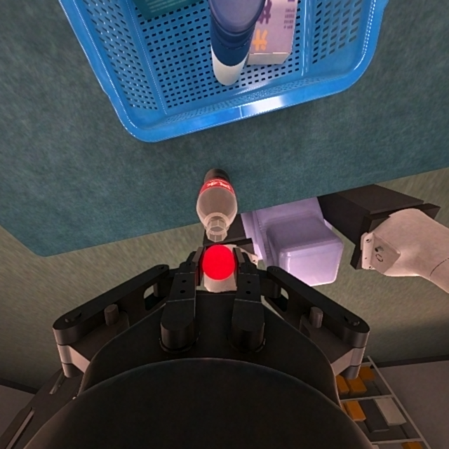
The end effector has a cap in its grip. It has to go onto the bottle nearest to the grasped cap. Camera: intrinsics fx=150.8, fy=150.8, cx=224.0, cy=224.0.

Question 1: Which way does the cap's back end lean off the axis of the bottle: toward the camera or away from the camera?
toward
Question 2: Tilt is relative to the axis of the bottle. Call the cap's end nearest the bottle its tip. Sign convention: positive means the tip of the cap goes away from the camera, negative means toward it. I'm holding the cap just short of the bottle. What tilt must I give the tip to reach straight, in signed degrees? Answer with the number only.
-17
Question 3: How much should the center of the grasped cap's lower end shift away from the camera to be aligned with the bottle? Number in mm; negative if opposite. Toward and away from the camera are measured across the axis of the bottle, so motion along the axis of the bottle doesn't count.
-7.5
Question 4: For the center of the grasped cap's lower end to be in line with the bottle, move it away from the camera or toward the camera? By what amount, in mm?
toward, 7.5 mm
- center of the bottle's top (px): (216, 234)
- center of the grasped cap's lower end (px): (218, 257)
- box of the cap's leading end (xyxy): [204, 244, 233, 270]
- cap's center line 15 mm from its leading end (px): (218, 265)
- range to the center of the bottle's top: 17.3 cm
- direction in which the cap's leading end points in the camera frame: [-0.03, -0.25, 0.97]
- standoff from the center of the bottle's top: 30.6 mm
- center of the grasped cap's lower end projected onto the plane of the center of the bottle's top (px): (218, 239)
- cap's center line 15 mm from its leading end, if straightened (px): (218, 269)
